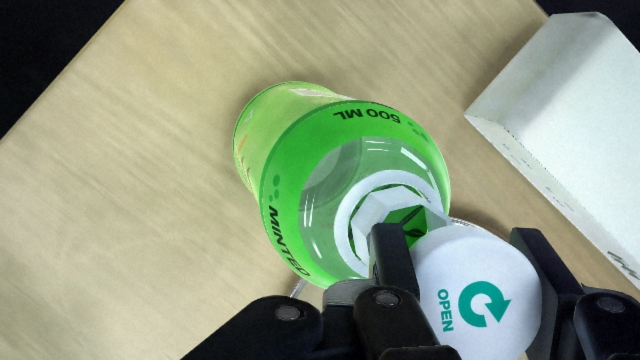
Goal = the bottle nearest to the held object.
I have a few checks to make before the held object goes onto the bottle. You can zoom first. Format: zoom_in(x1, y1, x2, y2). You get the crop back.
zoom_in(290, 90, 560, 360)
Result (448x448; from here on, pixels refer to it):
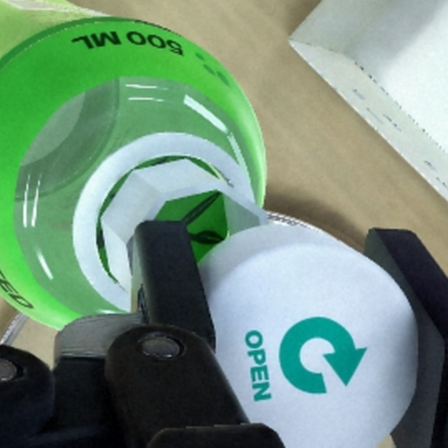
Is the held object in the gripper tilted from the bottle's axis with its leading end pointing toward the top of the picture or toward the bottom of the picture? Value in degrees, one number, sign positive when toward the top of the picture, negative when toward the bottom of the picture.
-9
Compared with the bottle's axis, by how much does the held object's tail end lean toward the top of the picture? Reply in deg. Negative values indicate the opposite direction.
9
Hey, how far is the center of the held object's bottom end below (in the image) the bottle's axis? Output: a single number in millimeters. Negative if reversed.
7
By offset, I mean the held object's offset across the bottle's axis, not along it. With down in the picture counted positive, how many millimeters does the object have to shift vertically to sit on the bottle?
-7 mm
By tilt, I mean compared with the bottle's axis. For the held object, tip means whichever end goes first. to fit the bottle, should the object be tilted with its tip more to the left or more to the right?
left
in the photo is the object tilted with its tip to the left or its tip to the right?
right
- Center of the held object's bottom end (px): (277,325)
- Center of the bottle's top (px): (202,257)
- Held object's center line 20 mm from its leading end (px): (307,355)
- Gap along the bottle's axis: 14 mm
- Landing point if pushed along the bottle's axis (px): (244,296)
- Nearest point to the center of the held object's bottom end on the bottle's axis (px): (232,283)
